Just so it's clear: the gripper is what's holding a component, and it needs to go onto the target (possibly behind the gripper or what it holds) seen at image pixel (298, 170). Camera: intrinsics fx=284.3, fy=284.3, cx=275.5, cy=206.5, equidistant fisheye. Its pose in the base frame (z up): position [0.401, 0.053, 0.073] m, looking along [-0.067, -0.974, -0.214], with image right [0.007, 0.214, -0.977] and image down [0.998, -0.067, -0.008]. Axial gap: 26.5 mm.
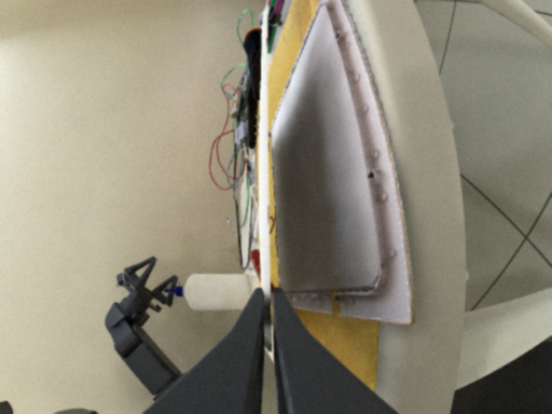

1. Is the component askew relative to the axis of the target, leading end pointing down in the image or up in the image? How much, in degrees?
up, 1.8°
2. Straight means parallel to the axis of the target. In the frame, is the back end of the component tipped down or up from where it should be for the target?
down
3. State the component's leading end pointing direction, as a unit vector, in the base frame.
[0.00, 0.18, -0.98]
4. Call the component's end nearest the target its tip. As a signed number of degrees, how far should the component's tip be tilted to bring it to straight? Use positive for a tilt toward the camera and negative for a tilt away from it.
-10.3°
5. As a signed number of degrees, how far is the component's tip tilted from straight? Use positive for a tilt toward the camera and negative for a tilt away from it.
+10.3°
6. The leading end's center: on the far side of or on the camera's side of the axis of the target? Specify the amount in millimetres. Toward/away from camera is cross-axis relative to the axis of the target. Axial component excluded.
Hard to tell from this view: somewhere between 20.0 mm to the camera's side and 7.0 mm to the camera's side. I'd look again from closer, or from another side.
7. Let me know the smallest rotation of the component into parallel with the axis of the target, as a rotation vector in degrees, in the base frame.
[-10, 0, 0]
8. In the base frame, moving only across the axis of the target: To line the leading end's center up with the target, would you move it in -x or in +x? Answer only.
-x
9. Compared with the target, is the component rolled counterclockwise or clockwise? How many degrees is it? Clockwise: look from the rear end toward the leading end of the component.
counterclockwise, 1.2°
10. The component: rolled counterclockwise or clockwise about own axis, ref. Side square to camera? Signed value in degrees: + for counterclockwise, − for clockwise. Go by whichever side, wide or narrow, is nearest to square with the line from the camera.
20.8
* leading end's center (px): (267, 194)
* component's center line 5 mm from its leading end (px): (261, 194)
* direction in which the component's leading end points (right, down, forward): [1.00, -0.01, 0.03]
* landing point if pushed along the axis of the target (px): (301, 194)
